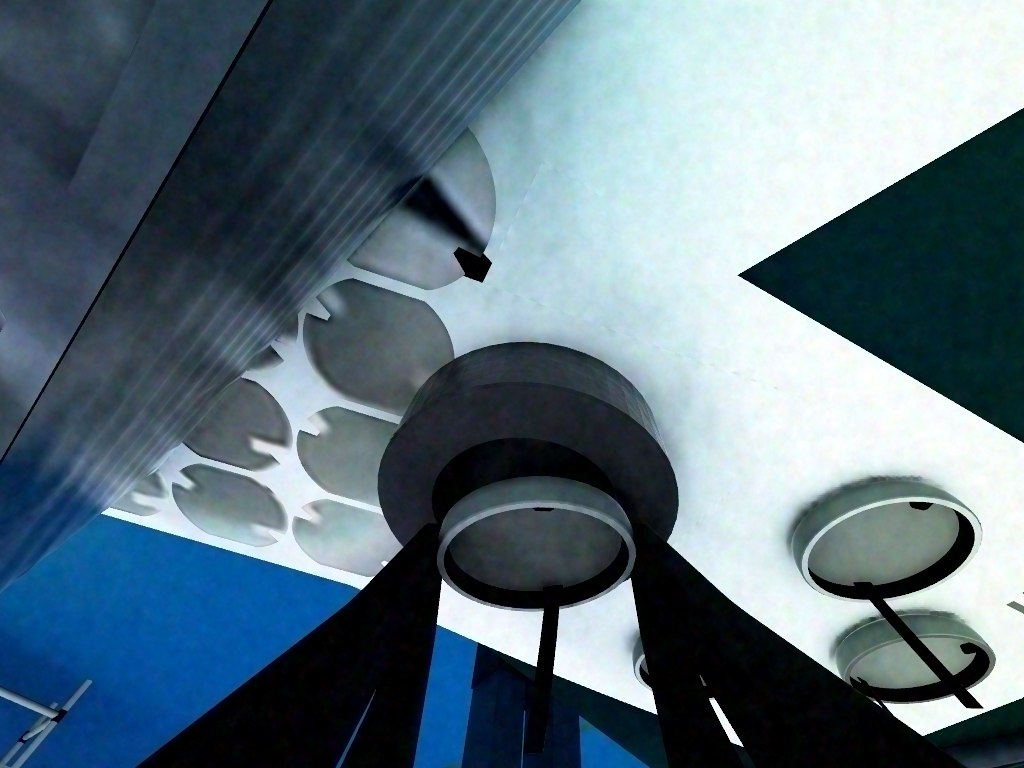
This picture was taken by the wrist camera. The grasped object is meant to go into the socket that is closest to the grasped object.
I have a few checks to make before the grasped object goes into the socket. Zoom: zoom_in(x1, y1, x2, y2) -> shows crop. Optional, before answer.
zoom_in(330, 278, 820, 768)
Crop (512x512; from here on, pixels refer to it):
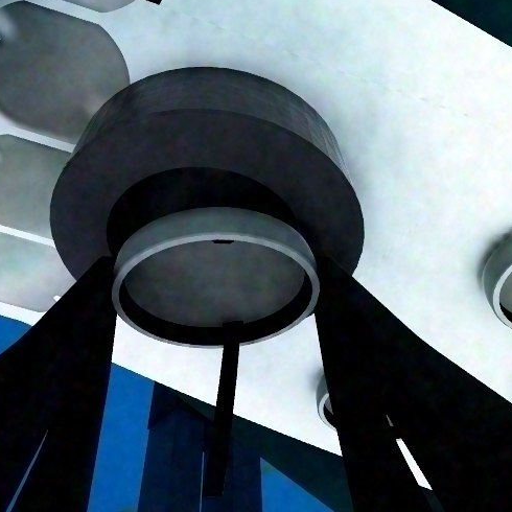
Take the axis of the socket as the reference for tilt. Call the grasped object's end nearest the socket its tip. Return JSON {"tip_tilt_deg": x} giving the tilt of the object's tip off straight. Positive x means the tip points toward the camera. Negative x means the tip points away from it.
{"tip_tilt_deg": 7}
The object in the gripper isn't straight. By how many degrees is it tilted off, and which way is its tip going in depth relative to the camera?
7°, tip toward the camera
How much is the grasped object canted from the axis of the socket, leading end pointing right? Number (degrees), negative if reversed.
-6
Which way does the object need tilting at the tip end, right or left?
Right
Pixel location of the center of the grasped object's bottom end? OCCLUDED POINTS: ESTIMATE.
(213, 264)
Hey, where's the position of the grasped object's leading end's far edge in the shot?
(208, 314)
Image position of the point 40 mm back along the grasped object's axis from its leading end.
(225, 468)
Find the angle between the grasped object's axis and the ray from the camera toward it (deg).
56°
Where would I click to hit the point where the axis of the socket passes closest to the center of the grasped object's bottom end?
(200, 263)
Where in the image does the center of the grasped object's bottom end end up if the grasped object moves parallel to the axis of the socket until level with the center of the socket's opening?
(214, 246)
